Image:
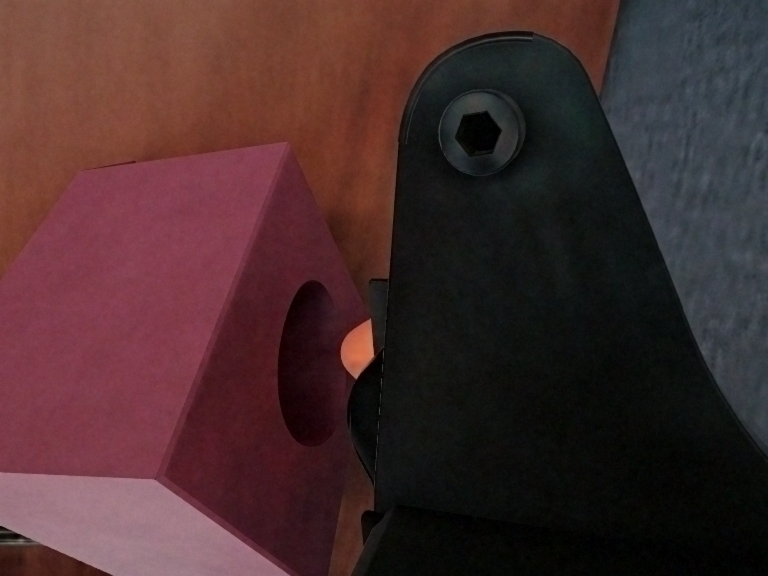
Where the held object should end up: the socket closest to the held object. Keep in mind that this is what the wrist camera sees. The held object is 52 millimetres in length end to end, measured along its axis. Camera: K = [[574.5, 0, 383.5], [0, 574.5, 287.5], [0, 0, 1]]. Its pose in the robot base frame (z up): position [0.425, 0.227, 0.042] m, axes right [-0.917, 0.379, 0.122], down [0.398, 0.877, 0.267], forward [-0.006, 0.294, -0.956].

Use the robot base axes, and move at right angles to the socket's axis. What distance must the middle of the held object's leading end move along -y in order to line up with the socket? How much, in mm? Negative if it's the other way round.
-3.3
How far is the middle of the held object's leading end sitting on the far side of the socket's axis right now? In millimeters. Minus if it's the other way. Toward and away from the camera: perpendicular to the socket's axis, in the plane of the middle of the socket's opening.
-1.7
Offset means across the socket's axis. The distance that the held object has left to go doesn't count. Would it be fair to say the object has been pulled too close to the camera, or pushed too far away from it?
pulled
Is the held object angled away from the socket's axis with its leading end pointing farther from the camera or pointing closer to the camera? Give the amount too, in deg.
5.1° farther
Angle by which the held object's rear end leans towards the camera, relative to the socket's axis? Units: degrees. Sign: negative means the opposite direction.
5.1
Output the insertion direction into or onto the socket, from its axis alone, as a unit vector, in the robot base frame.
[0.90, -0.23, -0.37]
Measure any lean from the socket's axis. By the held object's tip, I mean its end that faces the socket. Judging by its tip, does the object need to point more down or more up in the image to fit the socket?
down
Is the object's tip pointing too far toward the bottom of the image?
No
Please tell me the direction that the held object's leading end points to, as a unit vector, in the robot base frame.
[0.84, -0.26, -0.48]
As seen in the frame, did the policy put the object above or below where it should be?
Above
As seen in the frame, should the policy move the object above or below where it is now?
Below
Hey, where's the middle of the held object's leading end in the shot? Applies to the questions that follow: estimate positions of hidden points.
(343, 350)
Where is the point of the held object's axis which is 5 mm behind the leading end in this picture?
(365, 352)
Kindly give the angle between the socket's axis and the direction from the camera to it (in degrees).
66.6
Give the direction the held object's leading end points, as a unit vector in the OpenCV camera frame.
[-0.93, -0.03, 0.38]
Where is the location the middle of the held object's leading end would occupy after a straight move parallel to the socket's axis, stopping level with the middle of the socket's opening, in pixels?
(313, 351)
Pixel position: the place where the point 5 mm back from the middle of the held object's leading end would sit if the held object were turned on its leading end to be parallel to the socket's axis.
(366, 349)
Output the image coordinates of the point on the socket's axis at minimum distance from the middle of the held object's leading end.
(346, 364)
